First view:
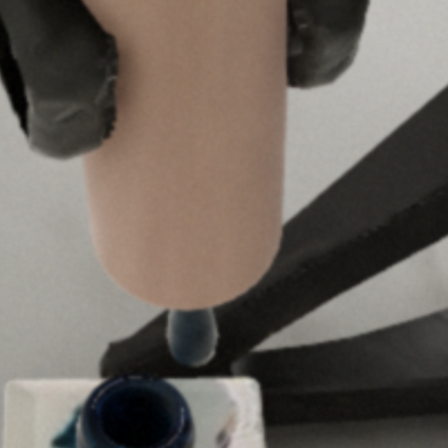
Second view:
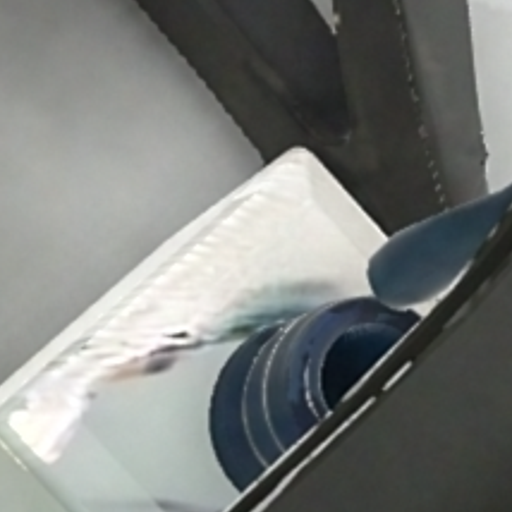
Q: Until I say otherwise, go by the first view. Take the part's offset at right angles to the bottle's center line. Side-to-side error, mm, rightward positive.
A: 5.5 mm
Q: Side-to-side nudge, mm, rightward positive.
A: -5.5 mm
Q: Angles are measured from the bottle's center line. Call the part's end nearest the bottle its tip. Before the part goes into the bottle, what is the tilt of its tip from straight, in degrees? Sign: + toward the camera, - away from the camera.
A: -12.7°
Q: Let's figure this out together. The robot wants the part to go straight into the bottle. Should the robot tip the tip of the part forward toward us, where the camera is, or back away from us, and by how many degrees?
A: Forward toward us, 12.7 degrees.
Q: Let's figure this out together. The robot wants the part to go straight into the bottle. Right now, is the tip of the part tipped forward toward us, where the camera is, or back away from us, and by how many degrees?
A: Back away from us, 12.7 degrees.
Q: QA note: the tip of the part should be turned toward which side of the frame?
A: Left
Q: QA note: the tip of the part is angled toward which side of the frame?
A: Right
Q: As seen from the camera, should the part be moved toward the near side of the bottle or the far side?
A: near
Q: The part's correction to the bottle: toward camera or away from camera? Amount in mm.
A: Toward camera, 0.7 mm.
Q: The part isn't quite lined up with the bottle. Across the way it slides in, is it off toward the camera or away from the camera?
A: away
